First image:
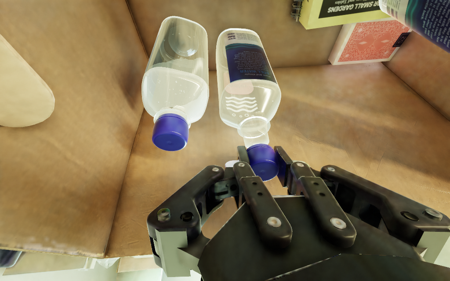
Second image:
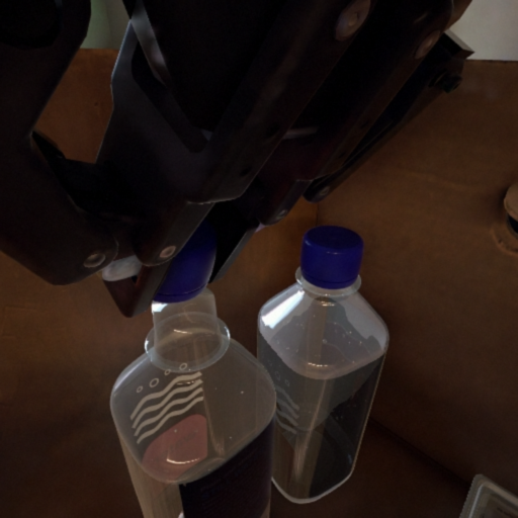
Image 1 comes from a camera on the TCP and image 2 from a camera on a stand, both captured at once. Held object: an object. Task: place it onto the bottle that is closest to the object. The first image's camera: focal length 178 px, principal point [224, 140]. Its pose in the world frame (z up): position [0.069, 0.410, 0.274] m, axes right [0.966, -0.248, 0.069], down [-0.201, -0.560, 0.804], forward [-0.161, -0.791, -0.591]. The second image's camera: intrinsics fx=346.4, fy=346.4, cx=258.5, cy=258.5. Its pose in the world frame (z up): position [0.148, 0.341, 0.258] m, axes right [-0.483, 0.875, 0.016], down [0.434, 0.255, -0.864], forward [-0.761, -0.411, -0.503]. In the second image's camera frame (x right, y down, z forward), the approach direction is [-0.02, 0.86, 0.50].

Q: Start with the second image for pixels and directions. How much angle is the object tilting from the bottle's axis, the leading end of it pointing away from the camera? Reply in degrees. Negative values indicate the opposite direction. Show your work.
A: If it were straight, the object would be seen about 58° from end-on
It's seen about 49° from end-on
Its tail end leans 58 - 49 = 9° towards the camera, so its leading end points away from the camera
=> 9
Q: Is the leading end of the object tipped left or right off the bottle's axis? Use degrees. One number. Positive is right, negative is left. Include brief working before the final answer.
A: Leading end at [168, 276]
10 mm back along its center line: [171, 255]
If it were straight, that would be at [165, 252]
The difference has a component of 5.3 px right
At about 2.94 px/mm, that's 5.3 / 2.94 = 1.8 mm
Its tail end leans asin(1.8 / 10) = 10° that way, so its leading end points left
=> -10
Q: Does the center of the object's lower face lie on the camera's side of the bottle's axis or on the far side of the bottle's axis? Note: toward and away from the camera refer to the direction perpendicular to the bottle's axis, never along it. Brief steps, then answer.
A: The second image: leading end at [168, 276], bottle at [183, 301]
The first image: leading end at [259, 154], bottle at [257, 143]
Let g be the gap along the axis, d the offset away from the second image's camera, and s the offset to the right in the second image
s ≈ -4.2 mm
In the second image it looks 9.7 mm out along the axis: 0.8 g + 0.59 d + 0.01 s = 9.7
In the first image it looks -0.4 mm across the axis (right is positive): -0.72 d - 0.69 s = -0.4
Solving: g = 8.8 mm, d = 4.6 mm
=> far side
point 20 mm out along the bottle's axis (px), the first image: [261, 161]
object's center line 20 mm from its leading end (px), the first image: [262, 170]
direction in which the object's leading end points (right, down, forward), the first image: [0.00, -0.64, 0.77]
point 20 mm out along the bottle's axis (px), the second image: [178, 254]
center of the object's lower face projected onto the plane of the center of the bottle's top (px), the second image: [171, 295]
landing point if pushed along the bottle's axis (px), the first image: [257, 146]
